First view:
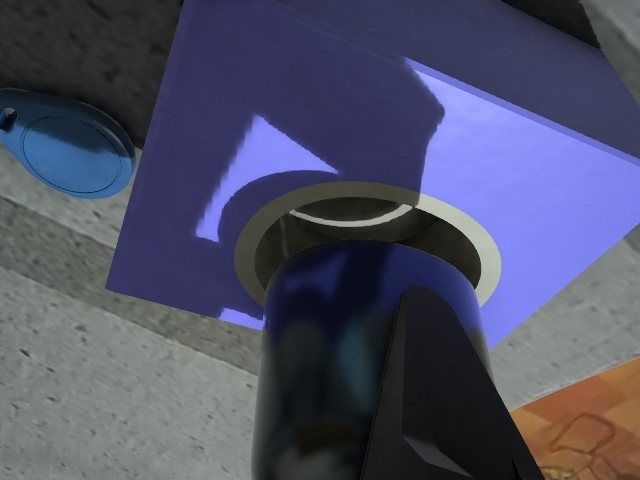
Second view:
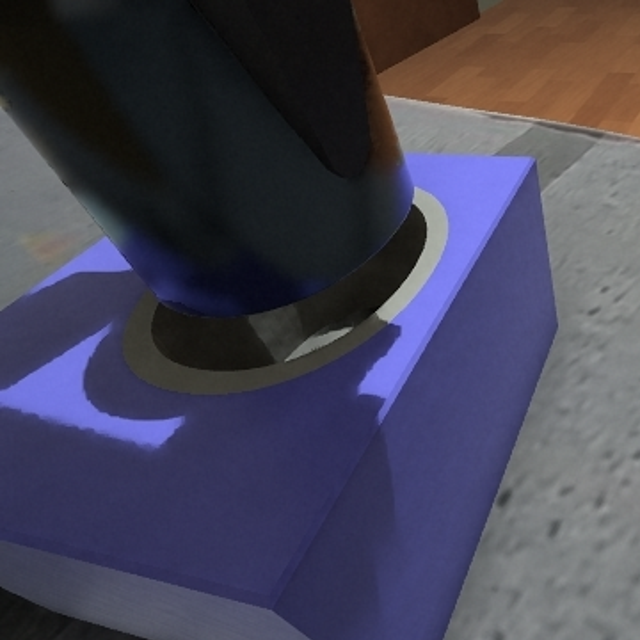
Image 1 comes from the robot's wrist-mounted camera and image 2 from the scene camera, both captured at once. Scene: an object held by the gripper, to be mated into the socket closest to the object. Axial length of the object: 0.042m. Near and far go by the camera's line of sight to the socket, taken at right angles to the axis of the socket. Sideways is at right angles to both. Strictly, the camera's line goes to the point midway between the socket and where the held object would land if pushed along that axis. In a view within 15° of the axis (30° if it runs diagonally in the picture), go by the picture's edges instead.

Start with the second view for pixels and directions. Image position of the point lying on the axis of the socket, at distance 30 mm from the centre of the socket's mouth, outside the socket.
(170, 26)

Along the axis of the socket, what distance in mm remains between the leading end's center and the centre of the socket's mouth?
5.8 mm

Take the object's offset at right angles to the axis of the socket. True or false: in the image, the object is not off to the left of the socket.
True

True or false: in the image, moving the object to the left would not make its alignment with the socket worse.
True

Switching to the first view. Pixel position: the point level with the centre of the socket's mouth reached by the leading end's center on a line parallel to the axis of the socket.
(370, 279)

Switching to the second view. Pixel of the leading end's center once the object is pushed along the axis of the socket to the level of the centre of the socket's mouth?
(311, 260)

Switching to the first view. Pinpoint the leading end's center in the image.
(371, 305)

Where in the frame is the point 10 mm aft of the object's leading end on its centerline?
(374, 354)

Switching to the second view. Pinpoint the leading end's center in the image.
(293, 225)

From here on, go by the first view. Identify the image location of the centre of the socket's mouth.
(367, 273)

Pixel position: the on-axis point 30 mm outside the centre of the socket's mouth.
(377, 433)

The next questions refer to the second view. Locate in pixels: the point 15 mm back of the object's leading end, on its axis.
(233, 113)

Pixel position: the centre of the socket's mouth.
(299, 264)
